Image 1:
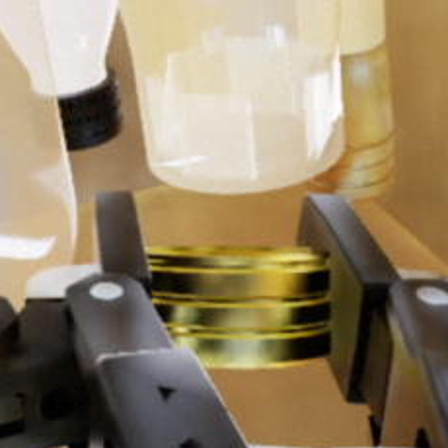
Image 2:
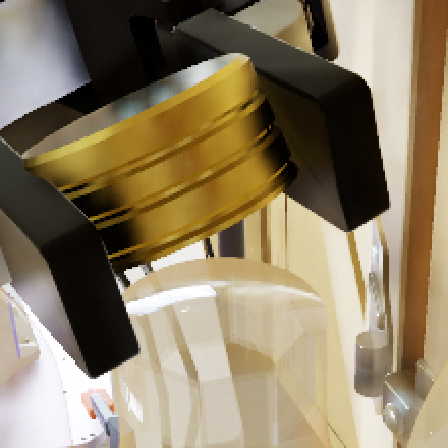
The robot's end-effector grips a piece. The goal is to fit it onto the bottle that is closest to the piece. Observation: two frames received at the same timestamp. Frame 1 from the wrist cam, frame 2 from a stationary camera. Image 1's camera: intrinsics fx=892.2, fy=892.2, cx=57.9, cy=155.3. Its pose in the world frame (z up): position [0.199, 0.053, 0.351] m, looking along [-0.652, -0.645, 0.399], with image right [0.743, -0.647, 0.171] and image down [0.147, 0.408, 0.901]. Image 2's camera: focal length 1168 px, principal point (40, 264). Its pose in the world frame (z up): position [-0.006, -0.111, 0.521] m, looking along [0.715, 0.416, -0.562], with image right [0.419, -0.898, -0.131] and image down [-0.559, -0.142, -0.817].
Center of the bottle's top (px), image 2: (215, 318)
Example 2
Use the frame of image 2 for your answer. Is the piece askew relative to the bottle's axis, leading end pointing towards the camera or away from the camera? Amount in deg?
21° towards
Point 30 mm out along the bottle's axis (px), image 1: (258, 299)
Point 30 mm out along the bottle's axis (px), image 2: (205, 141)
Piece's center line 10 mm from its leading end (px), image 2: (152, 156)
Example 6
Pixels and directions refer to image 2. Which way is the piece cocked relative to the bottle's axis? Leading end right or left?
Right
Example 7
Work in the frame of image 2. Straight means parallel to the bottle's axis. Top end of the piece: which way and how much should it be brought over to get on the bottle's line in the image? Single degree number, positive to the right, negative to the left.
20°
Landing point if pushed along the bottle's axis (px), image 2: (190, 329)
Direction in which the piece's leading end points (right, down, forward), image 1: [0.00, -1.00, 0.05]
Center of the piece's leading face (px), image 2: (182, 221)
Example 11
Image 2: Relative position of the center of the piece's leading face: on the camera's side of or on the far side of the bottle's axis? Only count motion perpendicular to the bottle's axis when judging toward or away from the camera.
Camera's side
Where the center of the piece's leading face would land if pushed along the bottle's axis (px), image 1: (217, 152)
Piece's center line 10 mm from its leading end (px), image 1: (228, 307)
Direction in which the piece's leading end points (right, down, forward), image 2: [0.43, 0.88, 0.18]
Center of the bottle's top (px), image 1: (243, 148)
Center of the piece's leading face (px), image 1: (228, 249)
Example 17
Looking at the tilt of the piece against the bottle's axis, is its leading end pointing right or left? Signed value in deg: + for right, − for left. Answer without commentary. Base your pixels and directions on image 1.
5
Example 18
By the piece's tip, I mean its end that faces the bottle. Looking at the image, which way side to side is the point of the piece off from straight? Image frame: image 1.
Right
